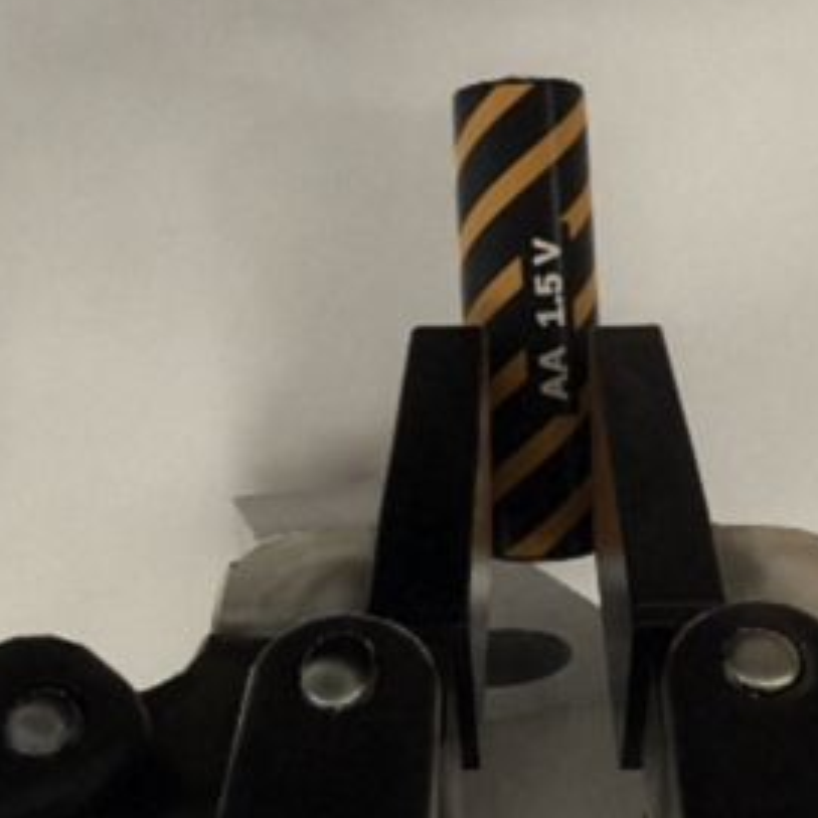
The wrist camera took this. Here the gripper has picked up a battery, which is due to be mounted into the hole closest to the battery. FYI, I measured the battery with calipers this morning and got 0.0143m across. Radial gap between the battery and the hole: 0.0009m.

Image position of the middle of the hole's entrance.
(498, 656)

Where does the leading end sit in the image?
(543, 547)

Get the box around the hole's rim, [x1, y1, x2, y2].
[425, 628, 572, 687]

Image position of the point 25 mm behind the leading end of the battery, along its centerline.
(530, 313)

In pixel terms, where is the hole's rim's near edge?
(499, 687)

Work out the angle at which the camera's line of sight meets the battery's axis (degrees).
76

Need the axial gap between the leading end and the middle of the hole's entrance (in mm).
13

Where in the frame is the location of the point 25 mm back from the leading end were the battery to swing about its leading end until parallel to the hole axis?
(527, 314)

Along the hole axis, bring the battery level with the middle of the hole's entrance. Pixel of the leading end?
(552, 661)

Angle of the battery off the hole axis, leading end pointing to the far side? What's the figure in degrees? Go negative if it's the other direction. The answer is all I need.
-4

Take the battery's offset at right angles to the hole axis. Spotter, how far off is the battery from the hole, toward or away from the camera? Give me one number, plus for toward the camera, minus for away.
+3 mm

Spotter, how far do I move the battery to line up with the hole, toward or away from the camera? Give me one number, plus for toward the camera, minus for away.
-3 mm

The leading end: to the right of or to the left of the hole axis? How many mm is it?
6 mm right
